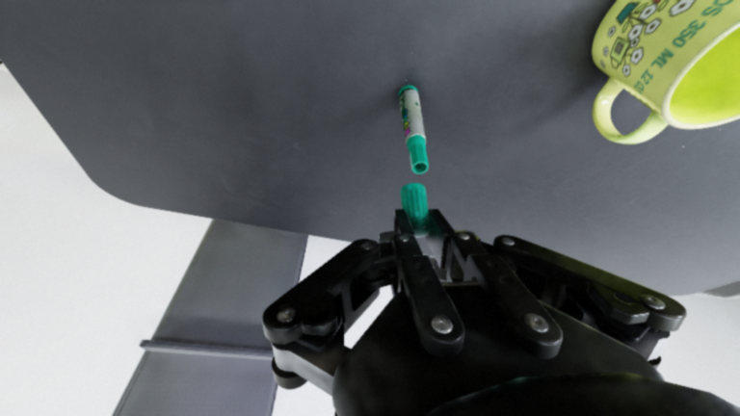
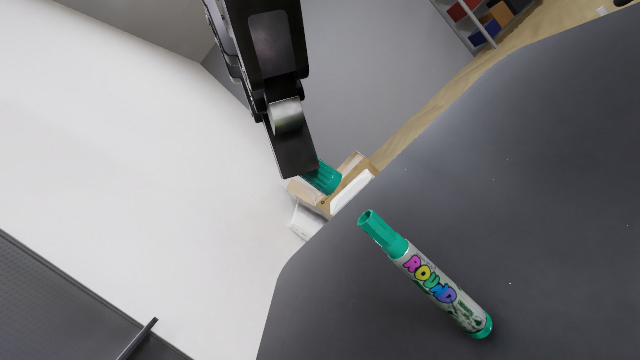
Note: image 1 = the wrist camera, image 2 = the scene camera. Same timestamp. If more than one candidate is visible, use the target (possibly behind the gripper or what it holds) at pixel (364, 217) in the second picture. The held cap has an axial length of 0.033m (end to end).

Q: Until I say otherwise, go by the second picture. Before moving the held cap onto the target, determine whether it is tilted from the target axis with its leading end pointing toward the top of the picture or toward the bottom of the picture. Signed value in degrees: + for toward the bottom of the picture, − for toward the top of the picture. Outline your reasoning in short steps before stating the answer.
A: Leading end at (334, 184)
10 mm back along its center line: (321, 175)
If it were straight, that would be at (322, 173)
The difference has a component of 2.3 px toward the bottom of the picture
At about 1.6 px/mm, that's 2.3 / 1.6 = 1.4 mm
Its tail end leans asin(1.4 / 10) = 8° that way, so its leading end points toward the top of the picture
Final answer: -8

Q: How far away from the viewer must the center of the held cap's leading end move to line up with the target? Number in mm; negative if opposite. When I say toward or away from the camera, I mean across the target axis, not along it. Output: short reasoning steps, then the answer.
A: The second picture: leading end at (334, 184), target at (364, 217)
The first picture: leading end at (412, 190), target at (420, 167)
Let g be the gap along the axis, d the offset away from the second picture's camera, and s the offset downward in the second picture
s ≈ -1.6 mm
In the second picture it looks 27.4 mm out along the axis: 0.92 g + 0.4 d = 27.4
In the first picture it looks -7.4 mm across the axis (right is positive): -0.92 d - 0.4 s = -7.4
Solving: g = 26.0 mm, d = 8.7 mm
Final answer: -8.7
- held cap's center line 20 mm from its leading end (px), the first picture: (415, 215)
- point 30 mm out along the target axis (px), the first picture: (425, 197)
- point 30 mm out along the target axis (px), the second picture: (330, 184)
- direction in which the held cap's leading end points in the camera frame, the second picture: [0.80, 0.56, 0.22]
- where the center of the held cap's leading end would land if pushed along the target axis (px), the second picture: (362, 211)
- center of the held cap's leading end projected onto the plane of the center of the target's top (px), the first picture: (409, 164)
